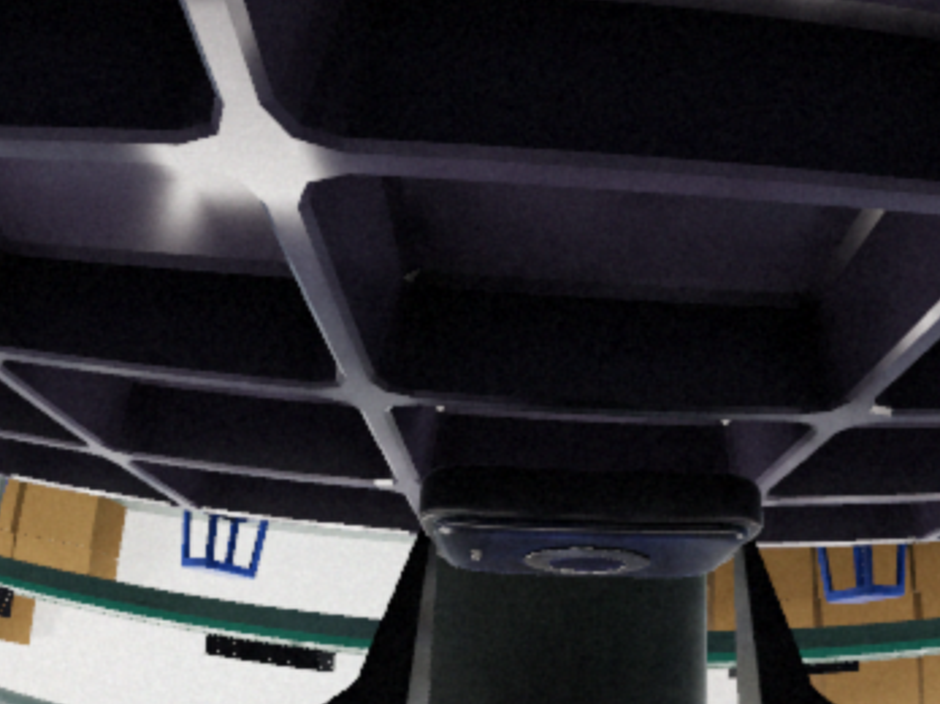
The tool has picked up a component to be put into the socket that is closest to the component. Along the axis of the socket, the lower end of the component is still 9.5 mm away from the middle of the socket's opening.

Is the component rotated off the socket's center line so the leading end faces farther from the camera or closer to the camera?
Farther
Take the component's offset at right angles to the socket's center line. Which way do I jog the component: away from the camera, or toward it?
away
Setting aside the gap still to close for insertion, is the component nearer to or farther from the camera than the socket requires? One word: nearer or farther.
nearer
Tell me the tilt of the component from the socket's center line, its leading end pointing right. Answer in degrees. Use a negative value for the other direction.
0
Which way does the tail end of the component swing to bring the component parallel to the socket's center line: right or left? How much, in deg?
0°
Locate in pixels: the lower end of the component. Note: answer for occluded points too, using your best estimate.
(587, 501)
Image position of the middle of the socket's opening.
(592, 464)
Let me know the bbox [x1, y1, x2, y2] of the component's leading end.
[423, 458, 758, 531]
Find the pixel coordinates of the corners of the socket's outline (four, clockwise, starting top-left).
(380, 402), (826, 422), (738, 501), (419, 488)
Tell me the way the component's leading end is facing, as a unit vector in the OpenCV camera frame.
[0.00, -0.84, 0.55]
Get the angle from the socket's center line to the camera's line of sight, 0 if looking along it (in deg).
75°
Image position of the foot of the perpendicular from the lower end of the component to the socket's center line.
(591, 515)
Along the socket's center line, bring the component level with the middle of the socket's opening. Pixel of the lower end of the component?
(589, 445)
